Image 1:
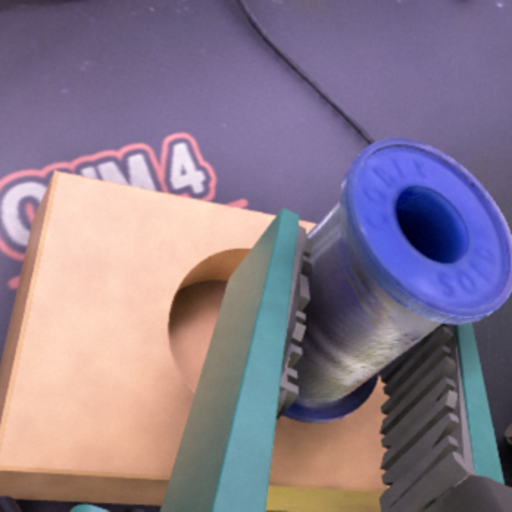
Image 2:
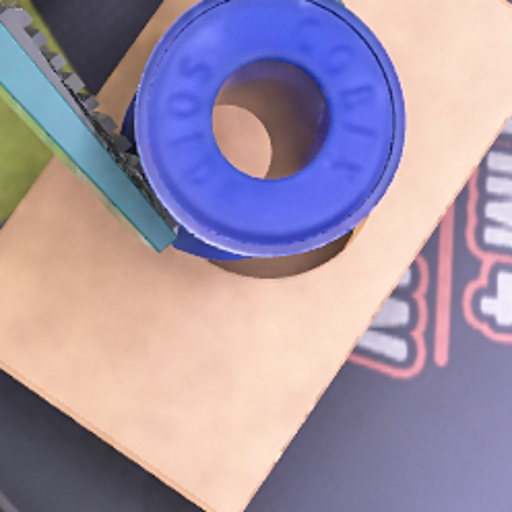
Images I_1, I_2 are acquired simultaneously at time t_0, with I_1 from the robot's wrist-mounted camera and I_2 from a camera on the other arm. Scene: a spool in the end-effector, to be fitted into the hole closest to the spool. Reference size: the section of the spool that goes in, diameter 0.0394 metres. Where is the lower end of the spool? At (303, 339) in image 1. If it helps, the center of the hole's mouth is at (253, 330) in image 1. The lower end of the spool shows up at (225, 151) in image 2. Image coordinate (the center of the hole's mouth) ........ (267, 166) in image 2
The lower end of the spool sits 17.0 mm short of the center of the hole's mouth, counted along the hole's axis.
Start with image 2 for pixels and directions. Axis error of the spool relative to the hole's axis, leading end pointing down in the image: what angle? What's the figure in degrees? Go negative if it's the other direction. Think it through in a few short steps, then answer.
Leading end at (225, 151)
50 mm back along its center line: (271, 123)
If it were straight, that would be at (247, 77)
The difference has a component of 45.0 px down in the image
At about 6.65 px/mm, that's 45.0 / 6.65 = 6.8 mm
Its back end leans asin(6.8 / 50) = 8° that way, so its leading end points up in the image
Final answer: -8
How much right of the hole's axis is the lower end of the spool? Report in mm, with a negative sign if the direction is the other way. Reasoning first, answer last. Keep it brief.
Leading end at (225, 151), hole at (267, 166)
Gap along the axis ≈ 17.0 mm
Pushed straight in, it lands at (219, 170)
Its miss has a component of 47.2 px left
Scale that way ≈ 5.19 px/mm
Offset = 47.2 / 5.19 = 9.1 mm
Final answer: -9.1
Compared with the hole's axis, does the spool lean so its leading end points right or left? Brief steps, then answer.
Leading end at (225, 151)
50 mm back along its center line: (271, 123)
If it were straight, that would be at (247, 77)
The difference has a component of 23.9 px right
At about 6.8 px/mm, that's 23.9 / 6.8 = 3.5 mm
Its back end leans asin(3.5 / 50) = 4° that way, so its leading end points left
Final answer: Left
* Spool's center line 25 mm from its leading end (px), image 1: (359, 287)
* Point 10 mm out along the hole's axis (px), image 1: (269, 316)
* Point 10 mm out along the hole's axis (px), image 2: (272, 155)
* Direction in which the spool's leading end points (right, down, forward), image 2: [-0.07, -0.02, 1.00]
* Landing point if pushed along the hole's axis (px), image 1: (274, 361)
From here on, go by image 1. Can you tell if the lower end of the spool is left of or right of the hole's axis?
Right
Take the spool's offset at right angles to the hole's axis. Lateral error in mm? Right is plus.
6.2 mm
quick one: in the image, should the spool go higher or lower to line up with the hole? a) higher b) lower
a
